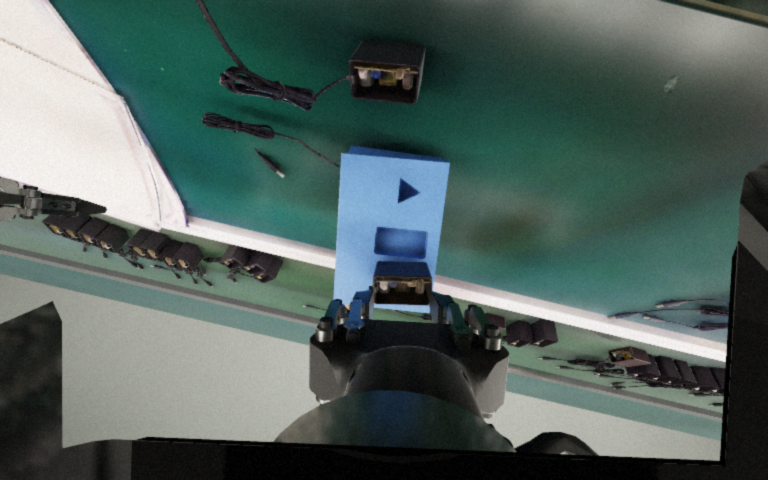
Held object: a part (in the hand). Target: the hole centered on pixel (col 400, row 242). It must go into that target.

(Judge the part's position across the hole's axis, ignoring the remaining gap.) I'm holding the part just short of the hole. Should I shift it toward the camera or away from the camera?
I should shift it toward the camera.
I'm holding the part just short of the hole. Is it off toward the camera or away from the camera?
It's off away from the camera.
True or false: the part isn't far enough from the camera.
False
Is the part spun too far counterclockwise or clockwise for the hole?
Counterclockwise
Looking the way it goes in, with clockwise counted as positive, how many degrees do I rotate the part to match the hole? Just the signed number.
+5
